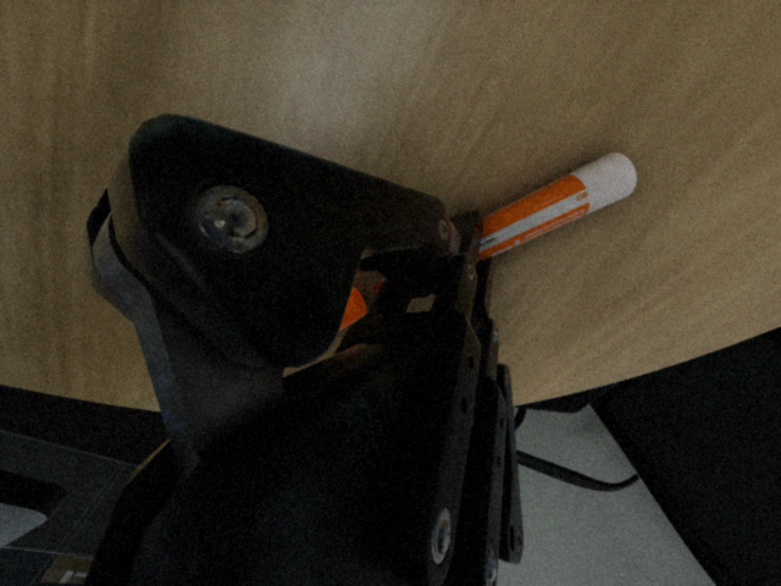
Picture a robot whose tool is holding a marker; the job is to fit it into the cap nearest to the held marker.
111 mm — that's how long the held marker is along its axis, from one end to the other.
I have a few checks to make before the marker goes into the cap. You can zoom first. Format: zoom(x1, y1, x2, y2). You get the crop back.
zoom(290, 240, 420, 370)
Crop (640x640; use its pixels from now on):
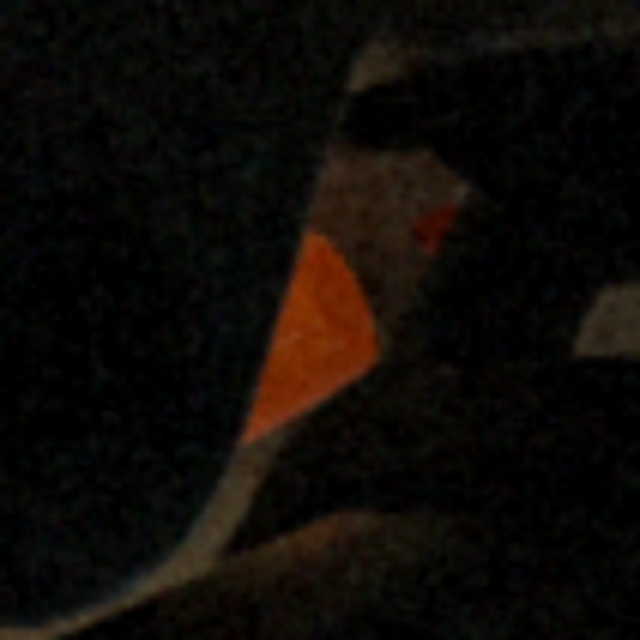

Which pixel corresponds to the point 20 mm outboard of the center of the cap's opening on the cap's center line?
(522, 212)

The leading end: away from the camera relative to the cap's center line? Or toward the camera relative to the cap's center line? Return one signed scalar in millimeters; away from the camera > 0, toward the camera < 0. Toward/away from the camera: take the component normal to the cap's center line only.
2

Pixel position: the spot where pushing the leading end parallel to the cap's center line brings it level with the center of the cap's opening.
(338, 281)

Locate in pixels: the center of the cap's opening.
(340, 298)

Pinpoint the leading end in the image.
(415, 244)
